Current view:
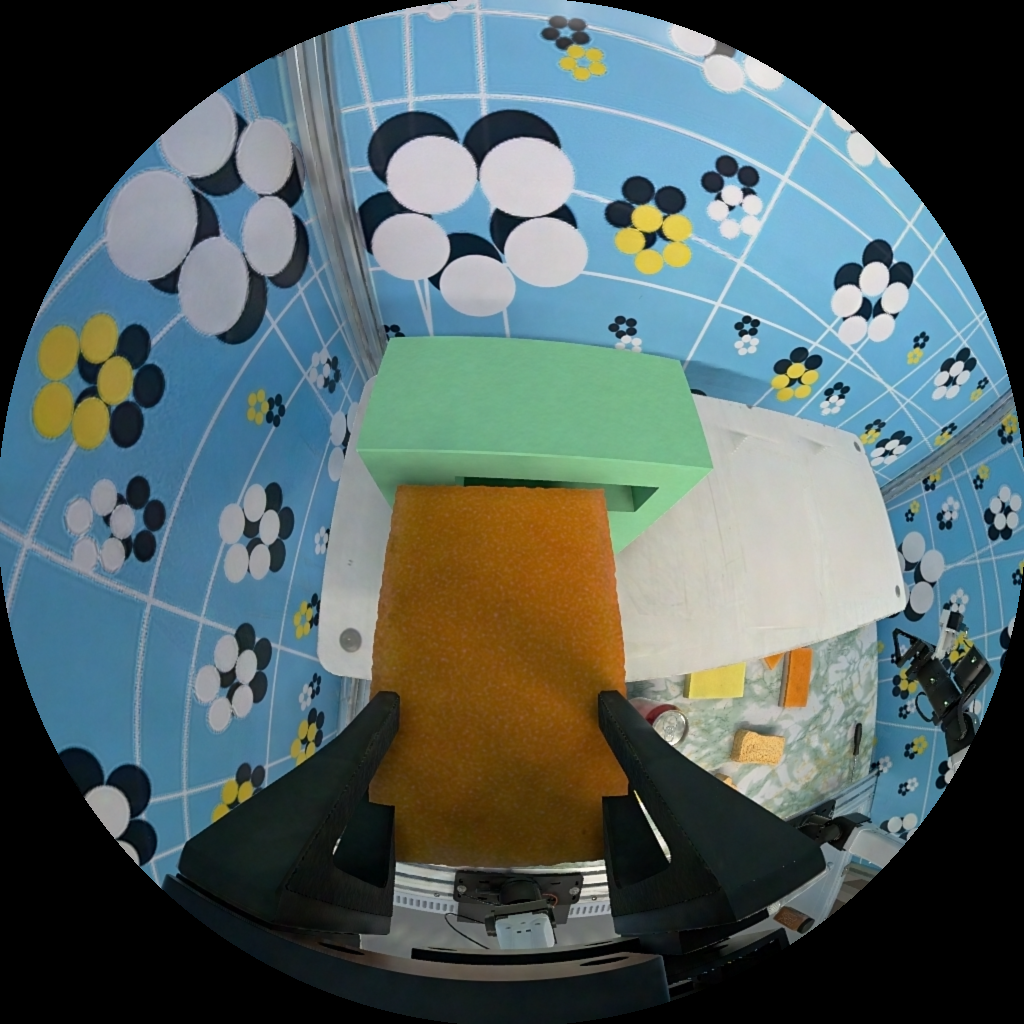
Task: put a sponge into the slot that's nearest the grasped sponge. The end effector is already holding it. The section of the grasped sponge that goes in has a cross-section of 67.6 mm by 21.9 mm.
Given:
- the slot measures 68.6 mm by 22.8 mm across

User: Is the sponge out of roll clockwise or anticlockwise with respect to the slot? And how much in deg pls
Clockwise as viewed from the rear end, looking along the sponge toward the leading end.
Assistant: 1.4° anticlockwise

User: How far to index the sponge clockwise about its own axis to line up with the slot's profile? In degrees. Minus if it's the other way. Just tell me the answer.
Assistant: 1.4
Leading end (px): (500, 501)
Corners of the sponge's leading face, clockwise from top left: (397, 483), (604, 487), (589, 517), (410, 514)
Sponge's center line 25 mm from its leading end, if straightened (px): (497, 573)
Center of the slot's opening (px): (556, 496)

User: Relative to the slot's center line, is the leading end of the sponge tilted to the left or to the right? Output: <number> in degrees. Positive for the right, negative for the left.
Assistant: -1.2

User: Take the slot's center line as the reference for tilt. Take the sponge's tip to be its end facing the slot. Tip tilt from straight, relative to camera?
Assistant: 4.8° away from the camera.

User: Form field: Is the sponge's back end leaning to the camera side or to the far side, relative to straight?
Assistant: The back end leans 4.8° to the camera side.
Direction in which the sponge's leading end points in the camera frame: [0.00, -0.89, 0.46]
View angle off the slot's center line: 65.0°
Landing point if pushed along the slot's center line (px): (500, 494)

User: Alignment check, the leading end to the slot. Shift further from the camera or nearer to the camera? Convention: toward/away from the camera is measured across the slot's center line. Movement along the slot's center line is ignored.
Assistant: Further

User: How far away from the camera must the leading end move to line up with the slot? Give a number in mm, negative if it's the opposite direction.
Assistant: 1.4
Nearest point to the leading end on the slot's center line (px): (556, 503)
